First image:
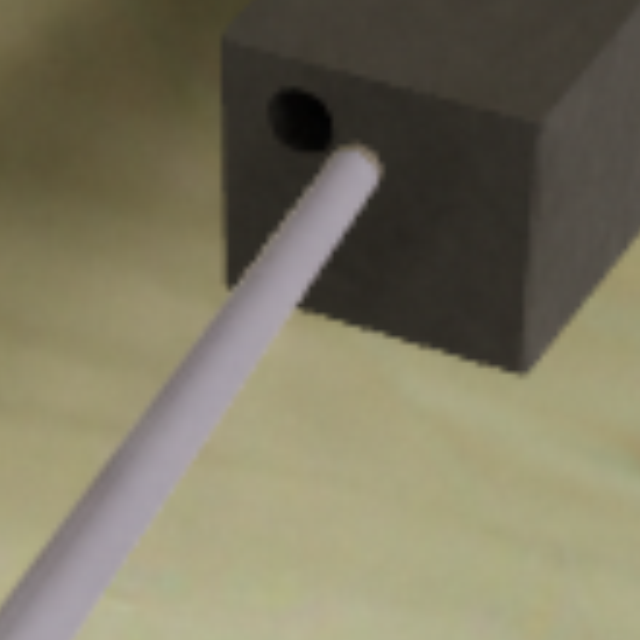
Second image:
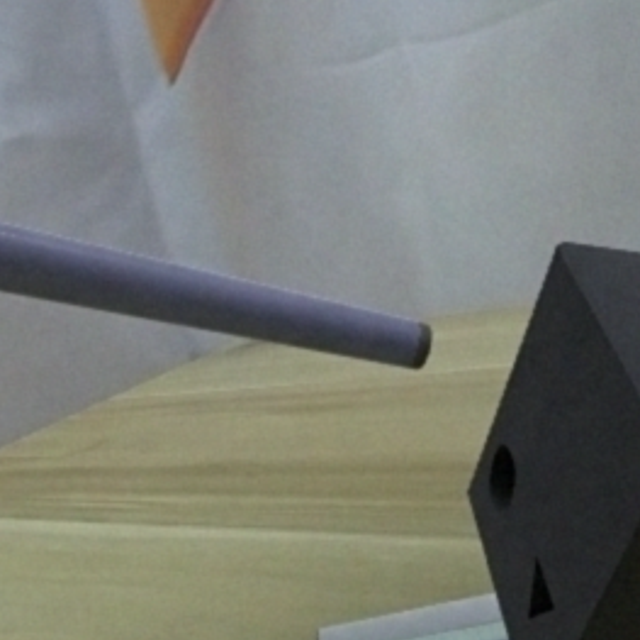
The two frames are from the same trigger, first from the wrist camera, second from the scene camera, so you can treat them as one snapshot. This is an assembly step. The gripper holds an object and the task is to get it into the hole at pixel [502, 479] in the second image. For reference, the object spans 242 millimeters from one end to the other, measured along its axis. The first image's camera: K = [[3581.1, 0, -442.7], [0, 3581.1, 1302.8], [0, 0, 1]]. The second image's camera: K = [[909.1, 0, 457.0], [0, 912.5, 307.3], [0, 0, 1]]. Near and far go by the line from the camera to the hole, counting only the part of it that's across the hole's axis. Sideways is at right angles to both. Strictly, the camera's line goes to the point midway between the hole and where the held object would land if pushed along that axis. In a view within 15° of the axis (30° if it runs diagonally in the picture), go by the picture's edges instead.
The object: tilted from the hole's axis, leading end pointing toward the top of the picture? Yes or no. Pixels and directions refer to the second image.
No
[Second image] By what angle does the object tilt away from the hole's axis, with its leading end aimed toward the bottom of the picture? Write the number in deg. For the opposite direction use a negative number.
6
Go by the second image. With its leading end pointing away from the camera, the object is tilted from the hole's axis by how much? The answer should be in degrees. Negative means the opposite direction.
2
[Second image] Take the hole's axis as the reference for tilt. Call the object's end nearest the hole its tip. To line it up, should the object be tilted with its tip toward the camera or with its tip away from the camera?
Tilt it 2° with its tip toward the camera.
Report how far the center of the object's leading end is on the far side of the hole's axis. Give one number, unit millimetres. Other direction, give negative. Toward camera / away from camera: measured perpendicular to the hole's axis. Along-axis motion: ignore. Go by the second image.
-3
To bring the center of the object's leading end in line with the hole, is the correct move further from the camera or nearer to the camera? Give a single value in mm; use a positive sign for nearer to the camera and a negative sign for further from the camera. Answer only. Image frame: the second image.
-3
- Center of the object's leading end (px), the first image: (358, 164)
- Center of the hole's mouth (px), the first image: (300, 121)
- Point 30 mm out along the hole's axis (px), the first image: (109, 337)
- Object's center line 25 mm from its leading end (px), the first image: (226, 351)
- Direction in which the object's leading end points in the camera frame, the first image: [0.50, -0.72, 0.48]
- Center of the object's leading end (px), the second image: (424, 347)
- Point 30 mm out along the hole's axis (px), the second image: (144, 460)
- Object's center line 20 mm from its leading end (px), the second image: (181, 295)
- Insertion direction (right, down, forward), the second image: [0.95, 0.11, 0.30]
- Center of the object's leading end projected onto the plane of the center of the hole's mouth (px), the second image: (521, 356)
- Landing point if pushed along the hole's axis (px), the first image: (412, 101)
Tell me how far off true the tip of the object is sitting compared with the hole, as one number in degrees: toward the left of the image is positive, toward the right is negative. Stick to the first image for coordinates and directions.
4°
